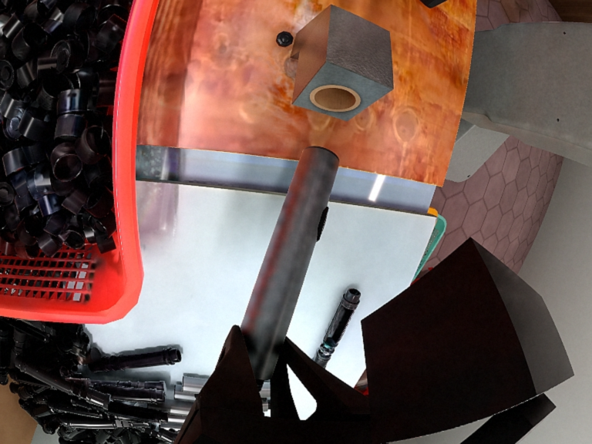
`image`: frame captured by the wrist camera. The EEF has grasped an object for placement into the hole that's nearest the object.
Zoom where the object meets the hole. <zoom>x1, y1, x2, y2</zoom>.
<zoom>130, 60, 420, 350</zoom>
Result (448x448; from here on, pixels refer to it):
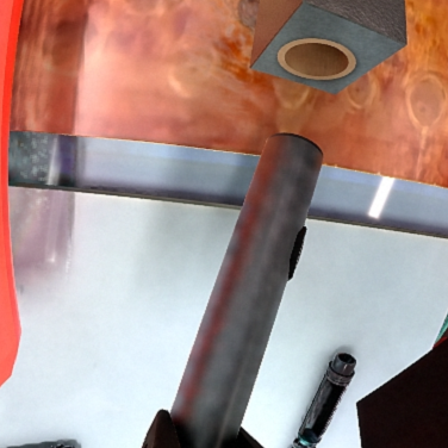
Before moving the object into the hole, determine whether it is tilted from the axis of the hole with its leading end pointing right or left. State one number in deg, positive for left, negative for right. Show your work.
Leading end at (294, 150)
50 mm back along its center line: (259, 257)
If it were straight, that would be at (282, 266)
The difference has a component of 22.4 px left
At about 2.52 px/mm, that's 22.4 / 2.52 = 8.9 mm
Its rear end leans asin(8.9 / 50) = 10° that way, so its leading end points right
Final answer: -10
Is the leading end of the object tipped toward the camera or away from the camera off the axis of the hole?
away
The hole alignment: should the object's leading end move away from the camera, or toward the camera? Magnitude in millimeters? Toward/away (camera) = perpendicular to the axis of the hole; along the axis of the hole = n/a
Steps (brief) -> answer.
Leading end at (294, 150), hole at (316, 60)
Gap along the axis ≈ 36.5 mm
Pushed straight in, it lands at (301, 77)
Its miss has a component of 17.8 px away from the camera
Scale that way ≈ 1.13 px/mm
Offset = 17.8 / 1.13 = 15.8 mm
Final answer: 15.8 mm toward
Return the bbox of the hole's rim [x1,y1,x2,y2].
[284, 42, 348, 76]
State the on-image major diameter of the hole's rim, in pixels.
64
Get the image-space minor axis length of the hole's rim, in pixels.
33
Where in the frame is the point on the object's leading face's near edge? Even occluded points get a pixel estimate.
(297, 134)
